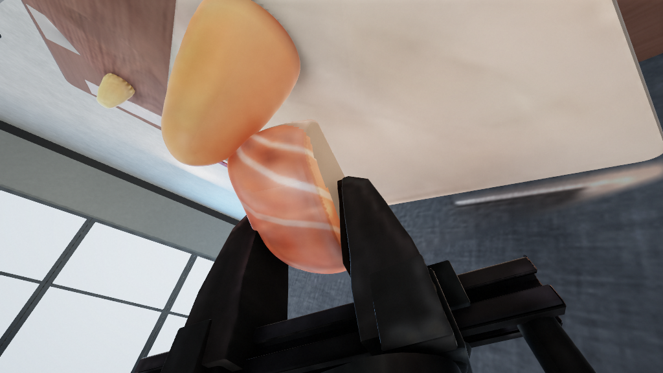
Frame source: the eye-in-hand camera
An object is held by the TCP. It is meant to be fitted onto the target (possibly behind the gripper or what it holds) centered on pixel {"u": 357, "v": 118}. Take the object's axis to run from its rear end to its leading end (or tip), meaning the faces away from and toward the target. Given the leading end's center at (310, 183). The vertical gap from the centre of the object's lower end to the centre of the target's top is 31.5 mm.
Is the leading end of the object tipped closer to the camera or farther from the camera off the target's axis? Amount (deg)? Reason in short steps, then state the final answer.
If it were straight, the object would be seen about 67° from end-on
It's seen about 42° from end-on
Its rear end leans 67 - 42 = 25° closer to the camera, so its leading end points farther from the camera
Answer: farther, 25°

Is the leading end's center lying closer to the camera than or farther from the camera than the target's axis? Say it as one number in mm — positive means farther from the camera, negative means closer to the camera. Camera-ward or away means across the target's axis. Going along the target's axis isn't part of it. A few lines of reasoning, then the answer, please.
Leading end at (310, 183), target at (357, 118)
Gap along the axis ≈ 31.5 mm
Pushed straight on, it lands at (333, 120)
Its miss has a component of 9.8 px farther from the camera
Scale that way ≈ 1.51 px/mm
Offset = 9.8 / 1.51 = 6.5 mm
Answer: 6.5

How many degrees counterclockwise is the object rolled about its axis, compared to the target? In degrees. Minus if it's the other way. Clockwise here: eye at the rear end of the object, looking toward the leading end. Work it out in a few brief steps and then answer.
Across its leading end, its midline runs from (280, 190) to (345, 174)
Matched to the target, that would run from (289, 200) to (335, 162)
So it's rolled about 24° clockwise
Answer: -24

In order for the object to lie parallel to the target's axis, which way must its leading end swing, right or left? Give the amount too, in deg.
right, 2°
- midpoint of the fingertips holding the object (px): (311, 218)
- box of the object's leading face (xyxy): [242, 110, 368, 231]
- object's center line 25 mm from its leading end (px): (293, 233)
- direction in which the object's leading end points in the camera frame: [0.17, -0.64, 0.75]
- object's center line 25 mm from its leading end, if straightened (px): (288, 245)
